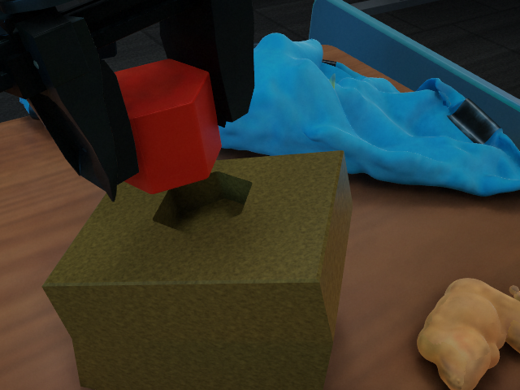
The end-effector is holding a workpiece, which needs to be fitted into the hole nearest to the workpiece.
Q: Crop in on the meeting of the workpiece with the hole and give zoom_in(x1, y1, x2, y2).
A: zoom_in(70, 30, 320, 280)
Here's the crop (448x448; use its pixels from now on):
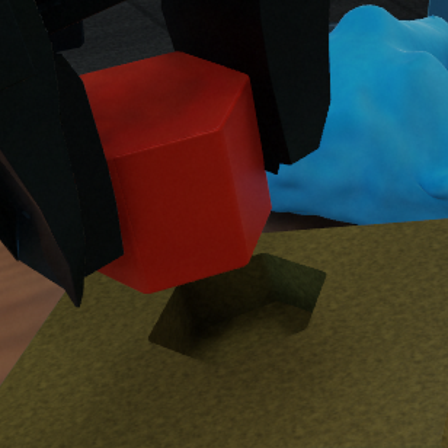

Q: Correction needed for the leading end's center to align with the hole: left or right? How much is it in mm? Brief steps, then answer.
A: Leading end at (176, 234), hole at (237, 305)
Gap along the axis ≈ 20.6 mm
Pushed straight in, it lands at (210, 326)
Its miss has a component of 33.2 px left
Scale that way ≈ 5.37 px/mm
Offset = 33.2 / 5.37 = 6.2 mm
Answer: right, 6.2 mm

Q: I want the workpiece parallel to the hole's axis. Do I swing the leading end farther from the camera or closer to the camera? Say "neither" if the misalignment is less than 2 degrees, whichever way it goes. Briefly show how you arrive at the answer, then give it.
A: Leading end at (176, 234)
20 mm back along its center line: (152, 135)
If it were straight, that would be at (140, 133)
The difference has a component of 5.0 px closer to the camera
At about 2.36 px/mm, that's 5.0 / 2.36 = 2.1 mm
Its rear end leans asin(2.1 / 20) = 6° that way, so its leading end points farther from the camera
Answer: closer

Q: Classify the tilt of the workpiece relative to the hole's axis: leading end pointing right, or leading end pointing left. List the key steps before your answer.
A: Leading end at (176, 234)
20 mm back along its center line: (152, 135)
If it were straight, that would be at (140, 133)
The difference has a component of 11.1 px right
At about 6.13 px/mm, that's 11.1 / 6.13 = 1.8 mm
Its rear end leans asin(1.8 / 20) = 5° that way, so its leading end points left
Answer: left

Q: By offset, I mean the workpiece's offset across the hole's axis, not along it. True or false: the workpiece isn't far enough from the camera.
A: True

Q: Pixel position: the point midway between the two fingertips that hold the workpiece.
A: (181, 213)

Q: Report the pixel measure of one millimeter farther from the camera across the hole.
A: 2.8

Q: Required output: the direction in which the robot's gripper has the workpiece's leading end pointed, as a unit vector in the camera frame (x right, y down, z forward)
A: [0.10, 0.78, 0.62]

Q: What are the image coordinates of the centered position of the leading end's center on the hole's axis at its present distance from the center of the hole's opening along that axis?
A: (206, 213)
